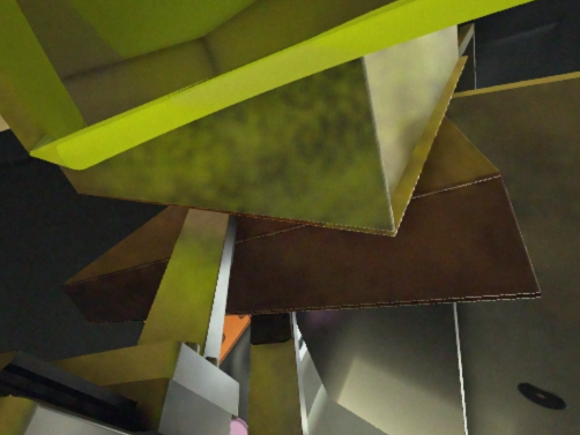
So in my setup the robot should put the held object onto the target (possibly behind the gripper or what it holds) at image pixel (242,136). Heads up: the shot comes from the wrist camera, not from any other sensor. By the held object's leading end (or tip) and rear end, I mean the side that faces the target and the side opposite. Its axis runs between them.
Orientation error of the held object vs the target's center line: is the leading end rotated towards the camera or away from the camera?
away
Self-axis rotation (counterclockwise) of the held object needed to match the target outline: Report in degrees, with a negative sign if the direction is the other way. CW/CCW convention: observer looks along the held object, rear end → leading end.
17
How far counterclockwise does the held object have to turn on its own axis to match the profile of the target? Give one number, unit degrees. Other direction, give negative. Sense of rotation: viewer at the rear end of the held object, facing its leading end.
17
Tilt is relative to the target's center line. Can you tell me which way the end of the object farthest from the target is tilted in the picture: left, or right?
Right
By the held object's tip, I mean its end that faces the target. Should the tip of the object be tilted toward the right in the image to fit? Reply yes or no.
yes
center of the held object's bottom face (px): (236, 188)
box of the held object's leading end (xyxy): [59, 88, 500, 285]
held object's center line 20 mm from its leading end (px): (249, 210)
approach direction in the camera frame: [-0.35, -0.86, -0.38]
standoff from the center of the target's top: 37 mm
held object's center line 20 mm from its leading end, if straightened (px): (246, 209)
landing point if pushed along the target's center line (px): (218, 145)
